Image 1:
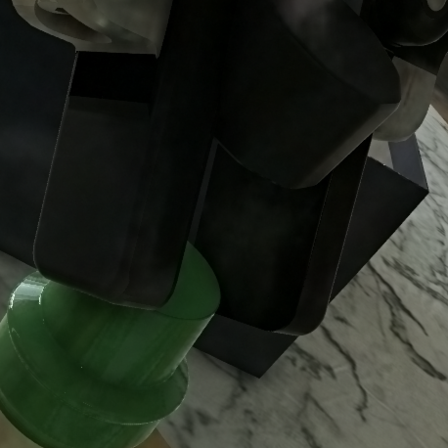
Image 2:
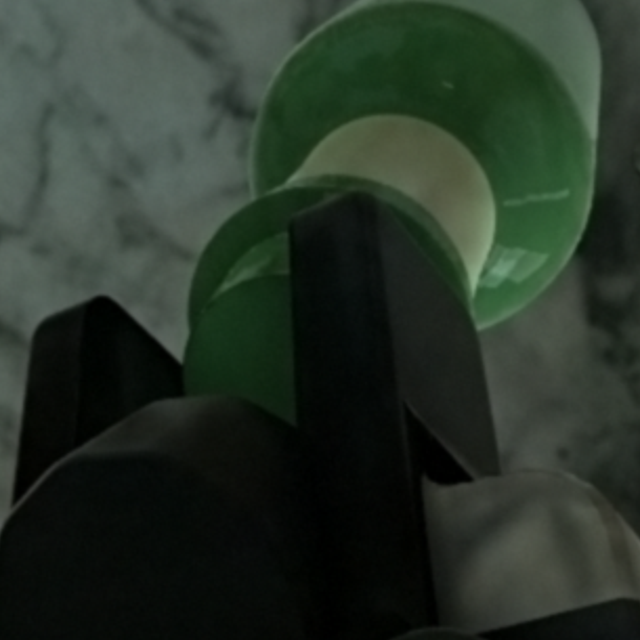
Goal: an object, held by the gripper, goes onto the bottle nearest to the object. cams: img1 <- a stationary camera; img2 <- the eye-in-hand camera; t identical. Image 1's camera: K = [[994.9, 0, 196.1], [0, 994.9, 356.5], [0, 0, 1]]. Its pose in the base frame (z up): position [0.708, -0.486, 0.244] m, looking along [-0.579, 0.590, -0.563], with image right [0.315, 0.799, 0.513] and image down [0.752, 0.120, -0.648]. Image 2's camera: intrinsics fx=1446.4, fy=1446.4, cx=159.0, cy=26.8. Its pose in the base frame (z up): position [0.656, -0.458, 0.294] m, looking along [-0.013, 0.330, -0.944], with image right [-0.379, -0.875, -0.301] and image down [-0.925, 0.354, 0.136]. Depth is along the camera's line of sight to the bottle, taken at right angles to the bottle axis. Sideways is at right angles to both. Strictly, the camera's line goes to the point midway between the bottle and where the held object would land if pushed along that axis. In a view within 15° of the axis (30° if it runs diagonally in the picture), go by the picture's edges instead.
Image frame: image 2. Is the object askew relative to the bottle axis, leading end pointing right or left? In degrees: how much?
8.4° right
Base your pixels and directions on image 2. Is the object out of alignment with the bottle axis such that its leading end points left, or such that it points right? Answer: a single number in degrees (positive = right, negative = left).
+8.4
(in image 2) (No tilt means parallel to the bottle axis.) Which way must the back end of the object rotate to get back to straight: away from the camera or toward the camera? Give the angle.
Away from the camera, 1.5°
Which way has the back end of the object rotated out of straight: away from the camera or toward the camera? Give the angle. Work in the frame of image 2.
Toward the camera, 1.5°
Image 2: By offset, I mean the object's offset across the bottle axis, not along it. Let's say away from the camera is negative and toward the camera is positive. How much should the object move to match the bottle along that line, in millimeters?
+3.1 mm
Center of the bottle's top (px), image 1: [156, 263]
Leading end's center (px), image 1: [248, 117]
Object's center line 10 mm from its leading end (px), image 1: [304, 58]
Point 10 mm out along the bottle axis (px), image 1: [195, 206]
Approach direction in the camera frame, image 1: [-0.51, 0.65, 0.56]
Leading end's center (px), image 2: [224, 545]
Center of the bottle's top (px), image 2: [292, 386]
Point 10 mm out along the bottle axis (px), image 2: [265, 432]
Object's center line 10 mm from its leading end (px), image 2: [168, 601]
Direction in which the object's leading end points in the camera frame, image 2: [0.41, -0.04, 0.91]
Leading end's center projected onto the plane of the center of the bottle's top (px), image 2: [290, 424]
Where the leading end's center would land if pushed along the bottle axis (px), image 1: [158, 248]
